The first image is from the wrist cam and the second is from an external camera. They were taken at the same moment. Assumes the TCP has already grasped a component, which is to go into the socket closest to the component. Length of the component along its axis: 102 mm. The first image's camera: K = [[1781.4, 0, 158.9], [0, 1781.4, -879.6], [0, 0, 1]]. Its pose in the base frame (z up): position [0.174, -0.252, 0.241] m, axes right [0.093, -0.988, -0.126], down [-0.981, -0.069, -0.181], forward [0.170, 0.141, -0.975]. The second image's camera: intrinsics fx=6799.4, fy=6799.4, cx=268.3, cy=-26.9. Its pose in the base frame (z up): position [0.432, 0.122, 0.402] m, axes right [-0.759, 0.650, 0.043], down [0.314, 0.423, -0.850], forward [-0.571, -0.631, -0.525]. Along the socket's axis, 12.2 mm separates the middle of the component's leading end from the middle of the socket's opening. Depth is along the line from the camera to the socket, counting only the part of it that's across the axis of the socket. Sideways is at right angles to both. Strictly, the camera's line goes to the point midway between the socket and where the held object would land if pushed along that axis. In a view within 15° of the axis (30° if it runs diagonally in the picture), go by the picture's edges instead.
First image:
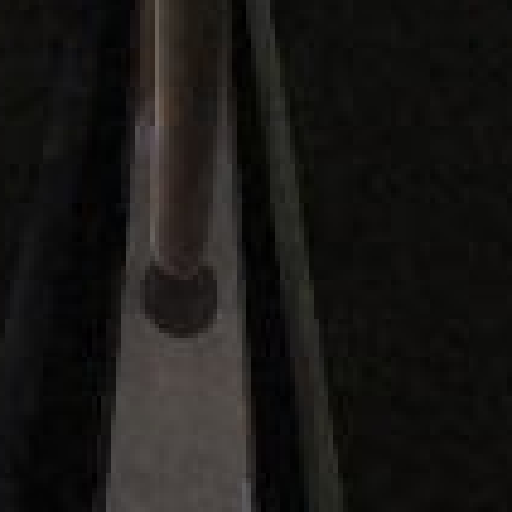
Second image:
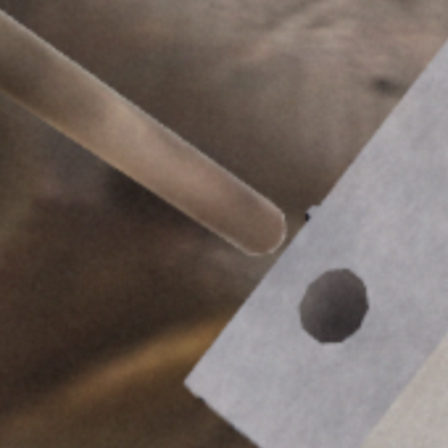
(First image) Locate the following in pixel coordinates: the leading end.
(180, 257)
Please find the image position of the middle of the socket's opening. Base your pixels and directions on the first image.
(180, 294)
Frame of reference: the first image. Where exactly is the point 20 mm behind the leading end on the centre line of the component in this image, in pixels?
(178, 139)
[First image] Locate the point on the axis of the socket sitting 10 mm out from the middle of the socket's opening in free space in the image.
(178, 244)
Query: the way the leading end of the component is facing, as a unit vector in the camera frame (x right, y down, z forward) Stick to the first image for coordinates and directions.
[0.01, 0.83, 0.56]
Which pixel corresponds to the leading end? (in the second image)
(272, 237)
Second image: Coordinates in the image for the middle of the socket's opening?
(334, 306)
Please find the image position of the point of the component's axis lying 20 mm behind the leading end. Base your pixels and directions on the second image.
(149, 155)
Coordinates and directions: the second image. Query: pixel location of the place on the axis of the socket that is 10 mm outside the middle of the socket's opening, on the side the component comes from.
(277, 266)
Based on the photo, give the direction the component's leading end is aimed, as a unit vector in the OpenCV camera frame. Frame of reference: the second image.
[0.52, 0.37, 0.77]
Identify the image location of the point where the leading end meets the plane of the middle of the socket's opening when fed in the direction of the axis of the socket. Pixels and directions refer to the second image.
(341, 286)
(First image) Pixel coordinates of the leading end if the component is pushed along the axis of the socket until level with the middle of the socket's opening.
(183, 318)
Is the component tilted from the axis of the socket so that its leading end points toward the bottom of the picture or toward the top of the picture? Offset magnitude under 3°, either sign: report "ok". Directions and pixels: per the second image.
ok
